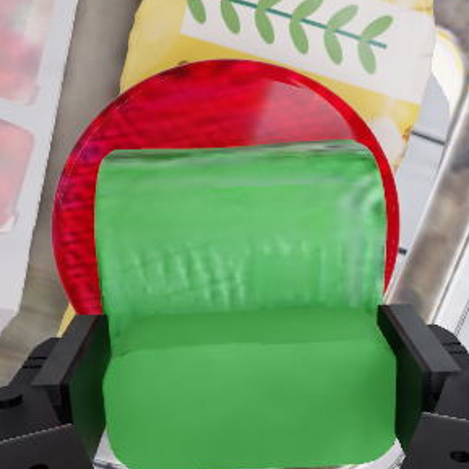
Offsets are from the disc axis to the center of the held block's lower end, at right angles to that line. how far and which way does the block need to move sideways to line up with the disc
2 mm left
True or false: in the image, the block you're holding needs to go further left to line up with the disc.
True
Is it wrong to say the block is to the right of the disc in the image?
No
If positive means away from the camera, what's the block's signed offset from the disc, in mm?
+5 mm
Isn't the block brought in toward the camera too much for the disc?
No
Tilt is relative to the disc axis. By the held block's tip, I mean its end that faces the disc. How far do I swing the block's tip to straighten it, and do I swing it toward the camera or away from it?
2°, toward the camera
